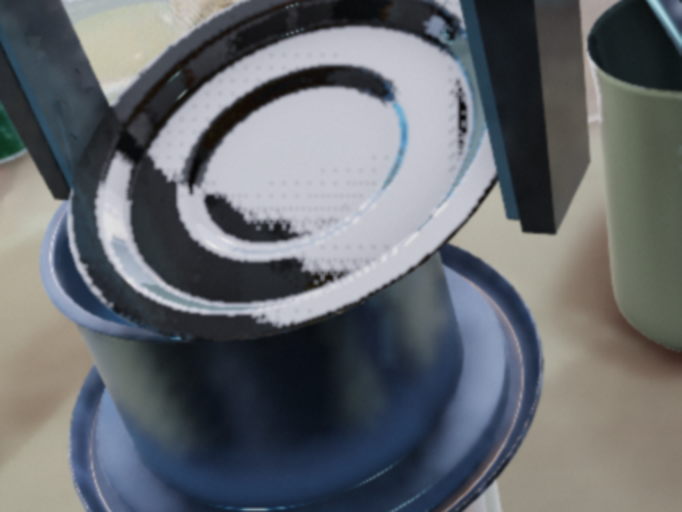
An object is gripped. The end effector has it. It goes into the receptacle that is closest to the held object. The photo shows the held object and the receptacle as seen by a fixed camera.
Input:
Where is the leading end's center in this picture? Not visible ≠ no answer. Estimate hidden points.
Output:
(296, 165)

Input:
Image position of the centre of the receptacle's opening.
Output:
(225, 198)

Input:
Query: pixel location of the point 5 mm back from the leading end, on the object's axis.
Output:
(284, 144)

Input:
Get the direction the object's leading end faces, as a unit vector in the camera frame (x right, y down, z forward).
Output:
[0.44, 0.59, 0.67]

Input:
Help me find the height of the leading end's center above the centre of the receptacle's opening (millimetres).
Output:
12.2

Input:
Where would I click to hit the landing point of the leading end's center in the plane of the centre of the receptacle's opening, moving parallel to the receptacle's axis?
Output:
(315, 226)

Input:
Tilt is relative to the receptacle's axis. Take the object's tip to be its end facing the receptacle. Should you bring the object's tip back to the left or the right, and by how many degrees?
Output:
The left, 9°

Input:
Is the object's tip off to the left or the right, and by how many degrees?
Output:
The right, 9°

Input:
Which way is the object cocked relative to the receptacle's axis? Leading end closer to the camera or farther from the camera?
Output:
farther

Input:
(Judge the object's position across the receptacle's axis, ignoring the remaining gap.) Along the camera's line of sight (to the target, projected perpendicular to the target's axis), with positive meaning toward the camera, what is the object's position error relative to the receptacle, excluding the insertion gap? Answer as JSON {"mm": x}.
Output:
{"mm": 16.6}

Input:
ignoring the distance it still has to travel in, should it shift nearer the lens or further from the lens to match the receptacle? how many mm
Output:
further from the lens, 16.6 mm

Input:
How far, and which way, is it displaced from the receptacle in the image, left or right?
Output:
12.8 mm right

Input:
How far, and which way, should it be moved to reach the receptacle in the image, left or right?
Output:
12.8 mm left
